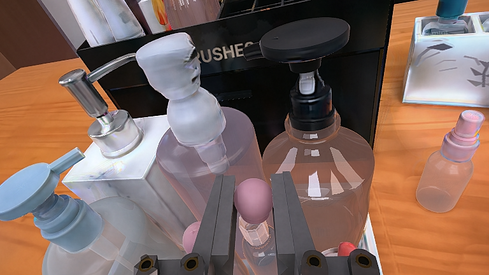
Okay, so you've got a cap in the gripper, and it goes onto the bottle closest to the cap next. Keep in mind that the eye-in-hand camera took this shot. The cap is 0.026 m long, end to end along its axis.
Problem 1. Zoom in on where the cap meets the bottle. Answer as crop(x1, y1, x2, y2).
crop(190, 160, 290, 260)
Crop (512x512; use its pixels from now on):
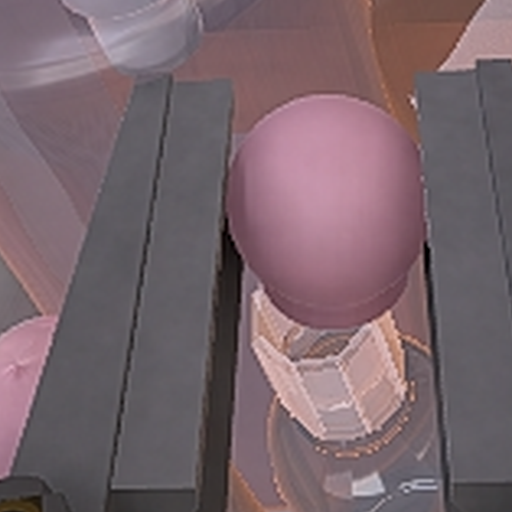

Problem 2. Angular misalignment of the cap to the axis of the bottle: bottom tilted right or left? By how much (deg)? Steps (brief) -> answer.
Bottom at (334, 267)
20 mm back along its center line: (326, 159)
If it were straight, that would be at (298, 178)
The difference has a component of 32.7 px right
At about 8.42 px/mm, that's 32.7 / 8.42 = 3.9 mm
Its top leans asin(3.9 / 20) = 11° that way, so its bottom points left
Final answer: 11° left

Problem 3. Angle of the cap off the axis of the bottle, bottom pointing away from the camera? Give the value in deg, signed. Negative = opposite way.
-3

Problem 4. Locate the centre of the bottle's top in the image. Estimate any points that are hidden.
(313, 306)

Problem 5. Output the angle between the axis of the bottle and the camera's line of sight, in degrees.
32

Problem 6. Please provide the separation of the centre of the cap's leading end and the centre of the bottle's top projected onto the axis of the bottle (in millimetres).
8.6

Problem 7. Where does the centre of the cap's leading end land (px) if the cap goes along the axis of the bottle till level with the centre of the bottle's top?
(348, 301)
